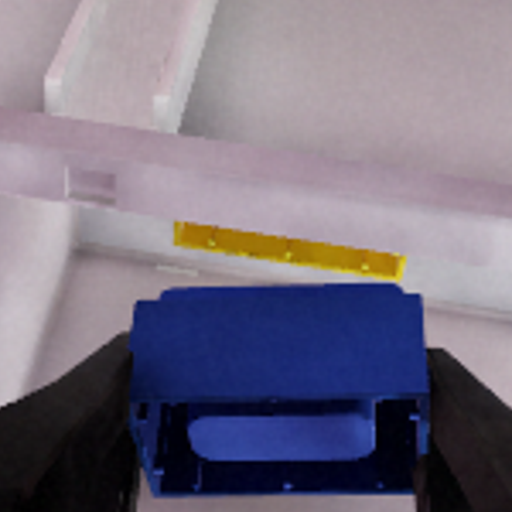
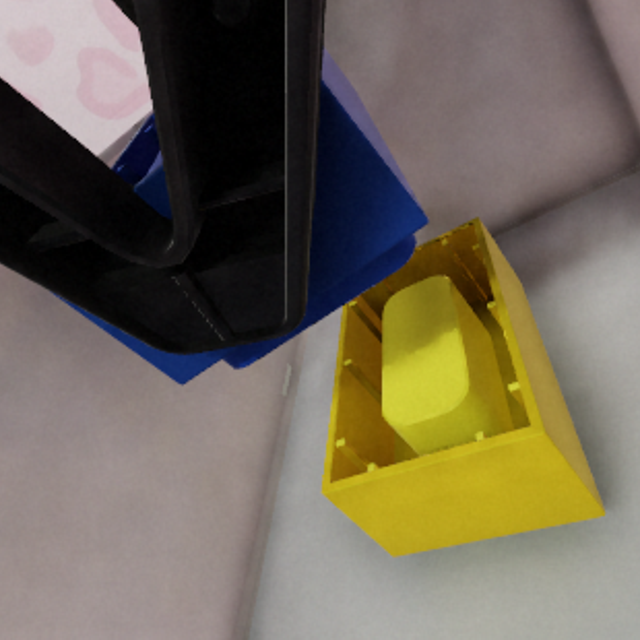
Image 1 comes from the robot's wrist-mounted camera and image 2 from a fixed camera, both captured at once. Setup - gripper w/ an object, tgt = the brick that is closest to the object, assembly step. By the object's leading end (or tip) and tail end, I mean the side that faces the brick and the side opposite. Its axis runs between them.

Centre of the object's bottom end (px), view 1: [285, 329]
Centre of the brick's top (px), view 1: [294, 212]
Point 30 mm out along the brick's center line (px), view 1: [275, 336]
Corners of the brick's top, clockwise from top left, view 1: [176, 134], [432, 175], [401, 283], [170, 246]
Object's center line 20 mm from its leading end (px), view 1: [281, 429]
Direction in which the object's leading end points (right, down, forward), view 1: [0.03, -0.70, 0.71]
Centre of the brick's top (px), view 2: [412, 332]
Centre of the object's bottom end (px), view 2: [308, 224]
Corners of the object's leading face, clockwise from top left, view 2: [247, 208], [360, 122], [425, 255], [229, 381]
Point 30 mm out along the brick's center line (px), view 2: [306, 200]
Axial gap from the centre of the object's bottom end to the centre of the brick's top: 27.1 mm
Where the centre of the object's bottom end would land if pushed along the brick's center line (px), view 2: [405, 342]
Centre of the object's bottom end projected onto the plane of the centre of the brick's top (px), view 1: [302, 218]
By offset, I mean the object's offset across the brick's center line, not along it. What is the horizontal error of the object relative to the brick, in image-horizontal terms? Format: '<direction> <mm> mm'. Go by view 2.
left 2.0 mm
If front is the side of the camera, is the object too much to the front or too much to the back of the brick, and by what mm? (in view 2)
Too much to the front, 0.9 mm.
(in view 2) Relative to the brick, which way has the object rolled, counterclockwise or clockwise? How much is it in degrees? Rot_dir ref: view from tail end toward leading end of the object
Counterclockwise, 10°
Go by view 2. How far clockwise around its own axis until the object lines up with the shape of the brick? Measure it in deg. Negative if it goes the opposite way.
+10
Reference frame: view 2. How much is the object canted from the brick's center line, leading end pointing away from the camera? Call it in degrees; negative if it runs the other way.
+4
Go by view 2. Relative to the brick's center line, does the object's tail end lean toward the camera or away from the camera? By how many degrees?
Toward, 4°
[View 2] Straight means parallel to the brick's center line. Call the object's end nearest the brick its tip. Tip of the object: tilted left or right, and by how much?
Right by 3°
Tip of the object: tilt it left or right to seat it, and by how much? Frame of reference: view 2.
Left by 3°
